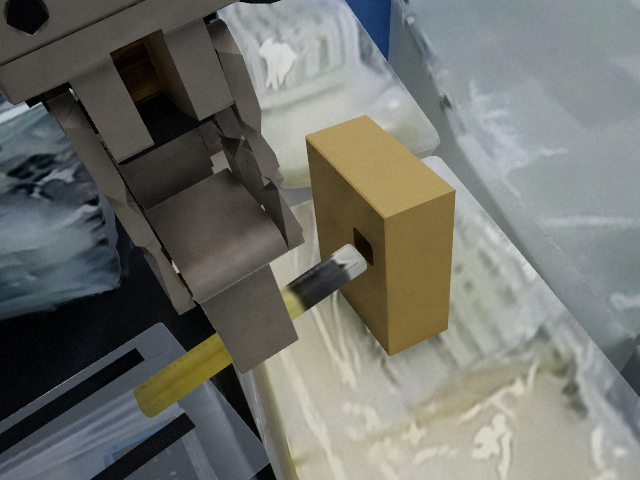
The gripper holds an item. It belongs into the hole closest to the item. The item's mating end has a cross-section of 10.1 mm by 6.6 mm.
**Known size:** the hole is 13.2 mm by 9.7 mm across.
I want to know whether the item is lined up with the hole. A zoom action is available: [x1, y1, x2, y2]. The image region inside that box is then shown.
[230, 160, 420, 350]
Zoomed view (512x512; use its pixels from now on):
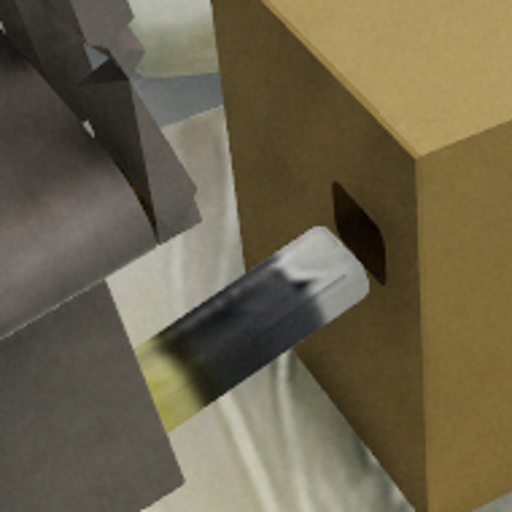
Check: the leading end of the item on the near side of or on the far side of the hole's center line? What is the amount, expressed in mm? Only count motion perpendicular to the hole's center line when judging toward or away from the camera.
near side, 2.9 mm
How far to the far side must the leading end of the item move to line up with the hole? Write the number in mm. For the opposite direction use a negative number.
+2.9
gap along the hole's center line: 3.4 mm
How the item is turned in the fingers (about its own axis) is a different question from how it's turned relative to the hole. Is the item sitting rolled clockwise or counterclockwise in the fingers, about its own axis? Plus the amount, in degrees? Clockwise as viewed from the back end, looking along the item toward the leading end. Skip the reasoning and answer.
0°
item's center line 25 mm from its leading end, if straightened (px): (163, 332)
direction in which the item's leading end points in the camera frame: [0.82, -0.55, 0.16]
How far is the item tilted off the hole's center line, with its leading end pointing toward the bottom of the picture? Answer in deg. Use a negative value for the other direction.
-12
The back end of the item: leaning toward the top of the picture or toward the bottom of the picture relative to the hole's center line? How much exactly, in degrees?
down, 12°
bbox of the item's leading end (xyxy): [320, 216, 377, 294]
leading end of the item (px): (348, 255)
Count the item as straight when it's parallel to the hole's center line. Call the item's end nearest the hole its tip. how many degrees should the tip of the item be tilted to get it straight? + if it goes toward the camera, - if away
-7°
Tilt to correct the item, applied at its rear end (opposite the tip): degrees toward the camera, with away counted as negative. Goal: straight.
7°
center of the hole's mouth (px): (359, 233)
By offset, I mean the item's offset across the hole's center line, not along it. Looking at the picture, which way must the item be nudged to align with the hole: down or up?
Up
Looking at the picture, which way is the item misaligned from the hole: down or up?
Down
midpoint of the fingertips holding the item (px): (57, 446)
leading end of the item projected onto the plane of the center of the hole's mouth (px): (372, 245)
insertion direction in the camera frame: [0.89, -0.36, 0.28]
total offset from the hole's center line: 3.6 mm
